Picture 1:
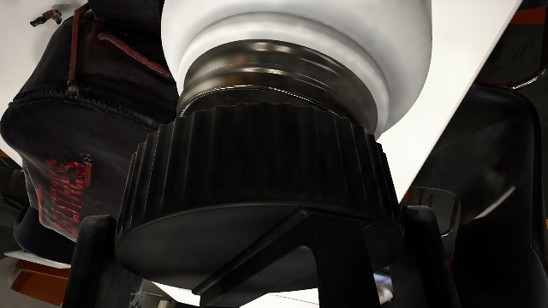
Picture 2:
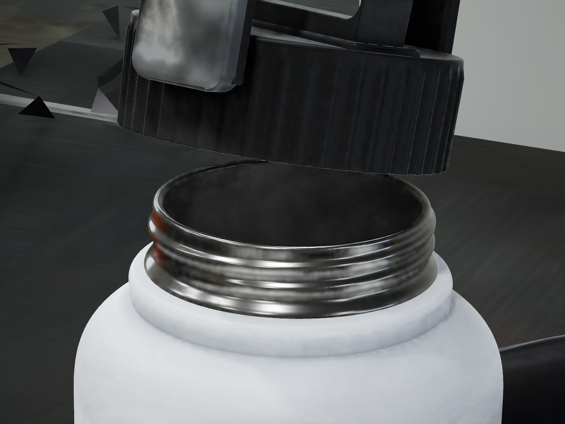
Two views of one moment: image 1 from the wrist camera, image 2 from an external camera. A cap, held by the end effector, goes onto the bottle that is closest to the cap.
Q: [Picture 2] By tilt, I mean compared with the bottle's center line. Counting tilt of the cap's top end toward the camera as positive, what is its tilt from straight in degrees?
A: -12°
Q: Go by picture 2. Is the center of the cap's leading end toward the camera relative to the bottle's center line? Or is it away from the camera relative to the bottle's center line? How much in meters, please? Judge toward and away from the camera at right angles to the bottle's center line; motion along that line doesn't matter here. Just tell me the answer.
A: Away, 0.0015 m
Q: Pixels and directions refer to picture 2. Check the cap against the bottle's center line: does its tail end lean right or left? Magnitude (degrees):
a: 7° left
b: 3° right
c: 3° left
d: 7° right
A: d
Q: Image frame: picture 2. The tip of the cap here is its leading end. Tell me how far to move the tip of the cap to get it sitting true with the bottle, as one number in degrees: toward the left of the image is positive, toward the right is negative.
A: -7°
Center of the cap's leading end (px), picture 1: [260, 179]
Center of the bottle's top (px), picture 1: [269, 151]
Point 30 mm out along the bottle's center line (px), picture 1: [244, 248]
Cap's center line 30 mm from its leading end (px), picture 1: [263, 291]
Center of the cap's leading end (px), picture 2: [282, 146]
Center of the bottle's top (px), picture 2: [292, 199]
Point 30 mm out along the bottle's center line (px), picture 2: [295, 58]
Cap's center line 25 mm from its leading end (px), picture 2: [300, 25]
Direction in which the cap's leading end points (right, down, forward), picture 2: [-0.15, 0.98, 0.13]
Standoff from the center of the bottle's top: 0.0109 m
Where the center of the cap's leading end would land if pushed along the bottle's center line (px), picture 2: [281, 196]
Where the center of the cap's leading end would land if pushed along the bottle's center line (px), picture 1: [268, 146]
